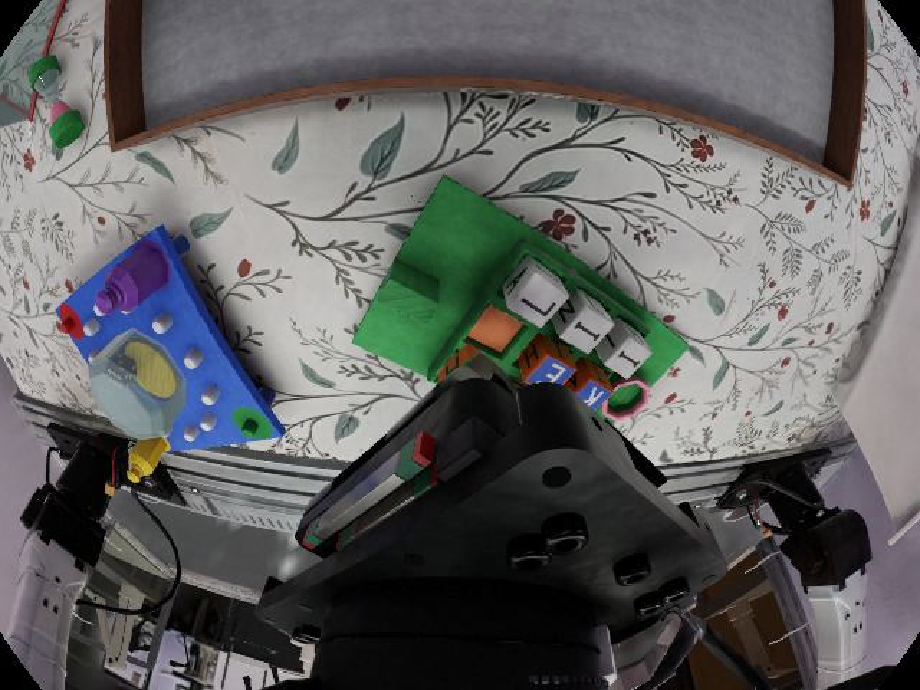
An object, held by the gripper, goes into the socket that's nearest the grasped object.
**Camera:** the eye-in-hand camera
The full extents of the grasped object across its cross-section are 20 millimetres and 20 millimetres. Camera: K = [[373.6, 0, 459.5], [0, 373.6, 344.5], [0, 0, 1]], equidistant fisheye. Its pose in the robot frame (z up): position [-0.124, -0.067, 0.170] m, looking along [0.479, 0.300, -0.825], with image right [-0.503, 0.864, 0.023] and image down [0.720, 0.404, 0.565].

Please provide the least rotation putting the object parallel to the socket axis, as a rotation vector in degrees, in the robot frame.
[-2, 4, 0]

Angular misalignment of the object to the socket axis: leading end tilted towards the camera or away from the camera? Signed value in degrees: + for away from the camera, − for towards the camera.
4

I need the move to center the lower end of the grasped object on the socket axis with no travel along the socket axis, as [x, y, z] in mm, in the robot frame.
[-8.2, 11.2, 0.0]

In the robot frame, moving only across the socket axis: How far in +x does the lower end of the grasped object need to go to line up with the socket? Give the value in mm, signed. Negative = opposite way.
-8

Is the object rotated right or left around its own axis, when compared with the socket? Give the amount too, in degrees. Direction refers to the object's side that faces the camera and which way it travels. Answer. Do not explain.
Right, 10°

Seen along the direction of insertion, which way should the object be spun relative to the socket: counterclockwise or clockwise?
It should be spun counterclockwise.

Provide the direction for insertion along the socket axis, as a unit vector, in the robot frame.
[0.00, 0.00, -1.00]
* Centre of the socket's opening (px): x=496, y=333
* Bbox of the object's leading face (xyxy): [436, 340, 502, 395]
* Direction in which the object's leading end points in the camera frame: [-0.02, -0.50, 0.86]
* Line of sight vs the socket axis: 33°
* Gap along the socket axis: 26 mm
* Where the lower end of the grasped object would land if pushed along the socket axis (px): x=467, y=336
